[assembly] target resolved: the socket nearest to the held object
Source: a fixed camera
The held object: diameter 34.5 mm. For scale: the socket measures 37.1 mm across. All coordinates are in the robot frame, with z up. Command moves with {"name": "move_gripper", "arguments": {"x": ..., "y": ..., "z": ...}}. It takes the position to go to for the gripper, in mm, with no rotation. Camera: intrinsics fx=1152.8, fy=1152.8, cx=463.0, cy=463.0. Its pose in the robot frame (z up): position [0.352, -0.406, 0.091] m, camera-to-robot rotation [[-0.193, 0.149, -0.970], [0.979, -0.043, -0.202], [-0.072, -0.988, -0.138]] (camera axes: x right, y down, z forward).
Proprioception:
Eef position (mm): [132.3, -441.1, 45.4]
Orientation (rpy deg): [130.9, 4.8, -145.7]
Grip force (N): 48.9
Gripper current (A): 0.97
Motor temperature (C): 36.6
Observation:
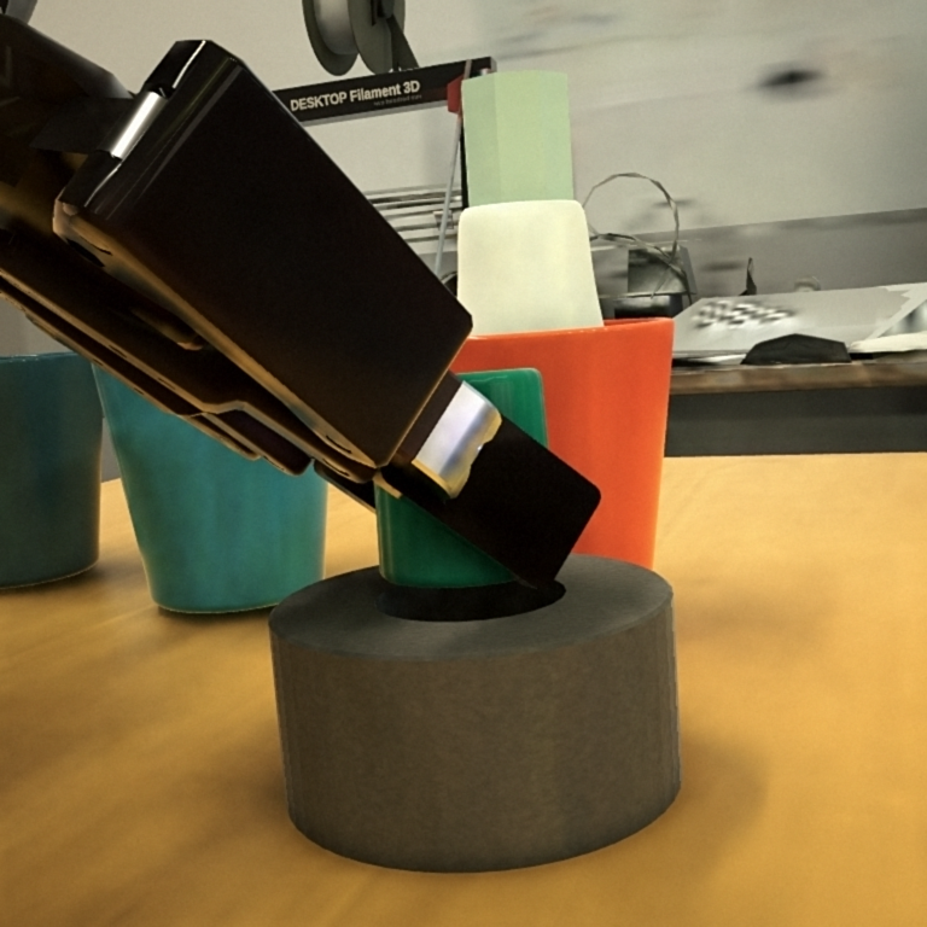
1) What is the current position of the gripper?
[132.3, -441.1, 45.4]

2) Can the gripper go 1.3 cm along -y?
{"name": "move_gripper", "arguments": {"x": 132.3, "y": -454.1, "z": 45.4}}

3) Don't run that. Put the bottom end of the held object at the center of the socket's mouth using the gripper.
{"name": "move_gripper", "arguments": {"x": 132.7, "y": -441.4, "z": 40.9}}
